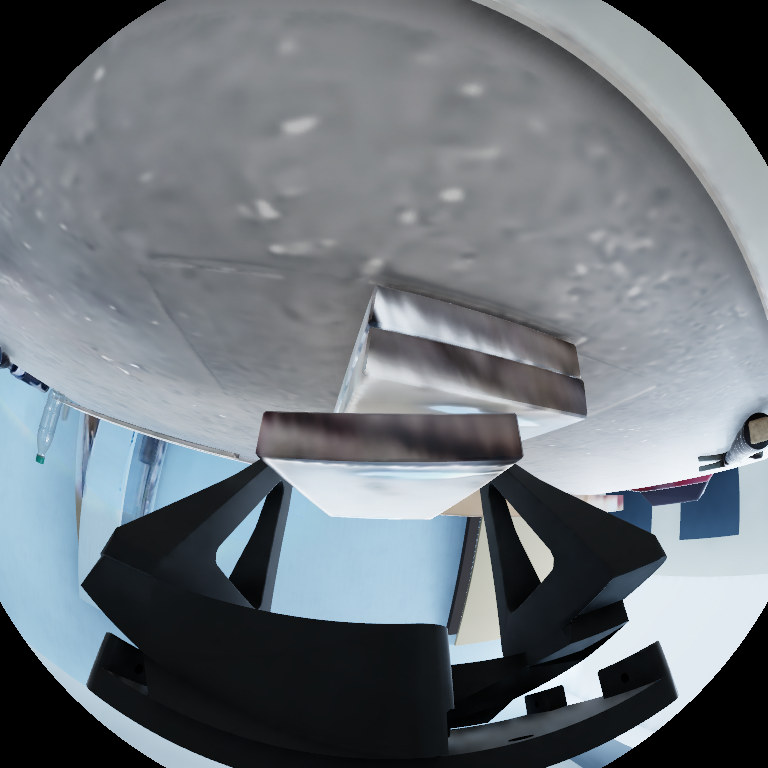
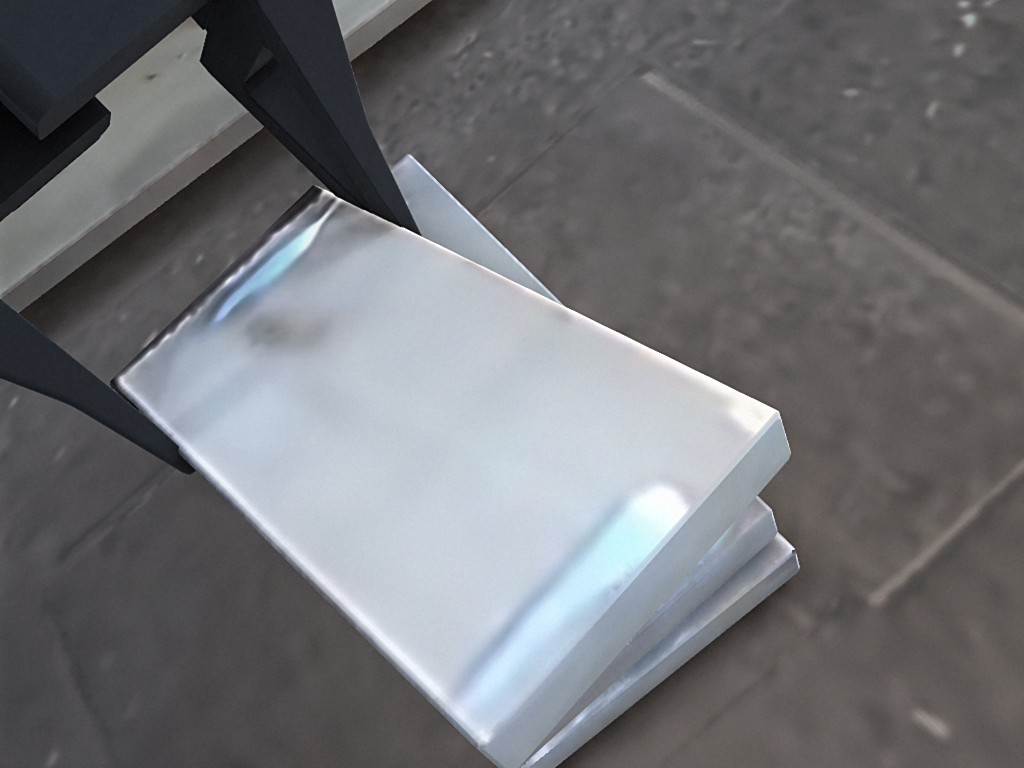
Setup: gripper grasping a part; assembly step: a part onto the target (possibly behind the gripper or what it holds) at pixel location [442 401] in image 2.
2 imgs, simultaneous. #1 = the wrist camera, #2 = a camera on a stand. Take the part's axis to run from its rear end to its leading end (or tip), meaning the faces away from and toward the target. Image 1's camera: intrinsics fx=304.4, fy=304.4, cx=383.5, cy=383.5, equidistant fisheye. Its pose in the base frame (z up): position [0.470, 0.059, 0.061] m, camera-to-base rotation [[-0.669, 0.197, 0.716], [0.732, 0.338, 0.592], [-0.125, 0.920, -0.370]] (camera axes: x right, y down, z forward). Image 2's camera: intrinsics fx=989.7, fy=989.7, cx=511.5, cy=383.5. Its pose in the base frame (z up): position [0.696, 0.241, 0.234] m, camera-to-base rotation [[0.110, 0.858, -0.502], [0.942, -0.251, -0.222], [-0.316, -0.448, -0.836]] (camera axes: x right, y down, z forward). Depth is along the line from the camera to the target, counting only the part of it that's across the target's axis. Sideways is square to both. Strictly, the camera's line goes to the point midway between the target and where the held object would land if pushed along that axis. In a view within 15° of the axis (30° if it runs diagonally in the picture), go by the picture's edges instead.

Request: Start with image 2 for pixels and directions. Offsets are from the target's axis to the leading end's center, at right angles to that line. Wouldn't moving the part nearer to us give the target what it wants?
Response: No
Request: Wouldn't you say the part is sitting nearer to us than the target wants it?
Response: Yes
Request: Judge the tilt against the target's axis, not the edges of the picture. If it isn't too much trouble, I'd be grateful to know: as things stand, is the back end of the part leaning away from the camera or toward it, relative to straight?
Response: Away
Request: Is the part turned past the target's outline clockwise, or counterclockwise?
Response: counterclockwise
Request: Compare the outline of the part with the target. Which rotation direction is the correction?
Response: Clockwise
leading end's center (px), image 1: (383, 476)
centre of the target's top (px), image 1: (412, 444)
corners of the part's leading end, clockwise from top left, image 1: (260, 405), (516, 412), (431, 500), (330, 498)
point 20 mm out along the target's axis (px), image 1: (407, 483)
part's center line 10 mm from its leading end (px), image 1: (383, 495)
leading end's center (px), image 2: (405, 428)
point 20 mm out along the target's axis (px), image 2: (410, 364)
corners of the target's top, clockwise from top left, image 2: (200, 320), (409, 150), (780, 515), (492, 763)
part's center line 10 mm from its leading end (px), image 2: (385, 402)
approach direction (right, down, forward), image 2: [0.32, 0.45, 0.84]
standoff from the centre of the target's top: 17.2 mm
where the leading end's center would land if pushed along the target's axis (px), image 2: (434, 457)
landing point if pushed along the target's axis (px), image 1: (387, 444)
